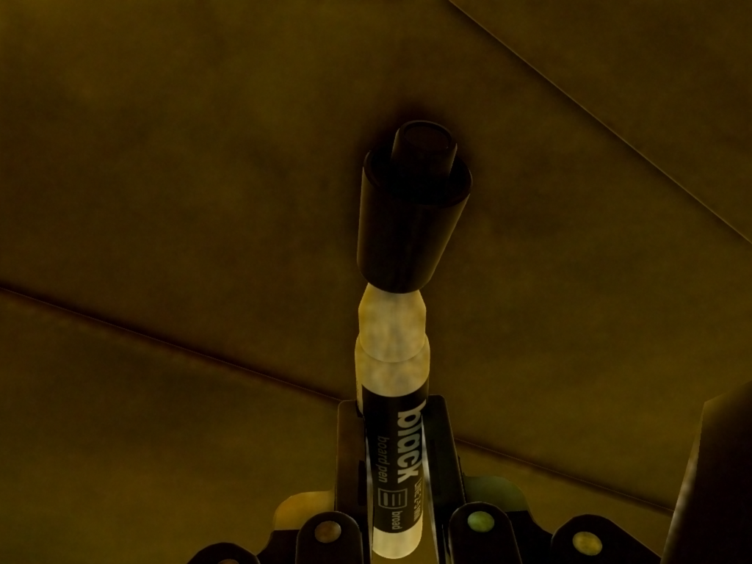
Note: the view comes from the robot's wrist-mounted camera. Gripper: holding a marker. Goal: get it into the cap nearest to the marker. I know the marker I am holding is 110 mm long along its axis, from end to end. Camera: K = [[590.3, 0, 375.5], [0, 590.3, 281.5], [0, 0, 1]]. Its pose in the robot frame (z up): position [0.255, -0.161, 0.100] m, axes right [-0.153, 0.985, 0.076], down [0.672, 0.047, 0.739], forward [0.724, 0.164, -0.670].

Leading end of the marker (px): (392, 274)
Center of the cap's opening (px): (394, 264)
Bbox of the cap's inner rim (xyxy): [358, 239, 430, 292]
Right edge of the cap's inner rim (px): (430, 273)
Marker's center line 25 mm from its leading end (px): (392, 356)
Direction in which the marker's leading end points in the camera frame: [-0.02, -0.75, -0.66]
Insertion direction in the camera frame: [0.15, -0.67, -0.73]
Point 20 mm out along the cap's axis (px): (378, 326)
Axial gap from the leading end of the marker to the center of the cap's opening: 2 mm
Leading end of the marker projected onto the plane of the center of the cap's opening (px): (394, 266)
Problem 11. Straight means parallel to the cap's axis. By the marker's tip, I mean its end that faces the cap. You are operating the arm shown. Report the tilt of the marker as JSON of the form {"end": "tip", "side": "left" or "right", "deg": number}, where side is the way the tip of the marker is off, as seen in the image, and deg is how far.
{"end": "tip", "side": "left", "deg": 11}
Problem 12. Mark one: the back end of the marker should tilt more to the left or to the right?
left
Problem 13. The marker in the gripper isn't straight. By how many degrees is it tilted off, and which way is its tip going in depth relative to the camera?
4°, tip away from the camera
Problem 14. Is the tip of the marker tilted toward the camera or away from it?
away
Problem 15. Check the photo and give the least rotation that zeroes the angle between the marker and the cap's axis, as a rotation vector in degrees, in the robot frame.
[0, 7, -10]
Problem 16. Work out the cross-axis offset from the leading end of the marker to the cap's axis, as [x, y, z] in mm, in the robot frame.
[0.0, 0.2, -0.4]
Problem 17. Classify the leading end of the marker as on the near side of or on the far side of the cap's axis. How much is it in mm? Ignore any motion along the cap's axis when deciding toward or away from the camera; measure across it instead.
0 mm
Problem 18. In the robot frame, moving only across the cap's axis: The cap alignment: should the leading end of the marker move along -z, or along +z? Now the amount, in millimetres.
0 mm
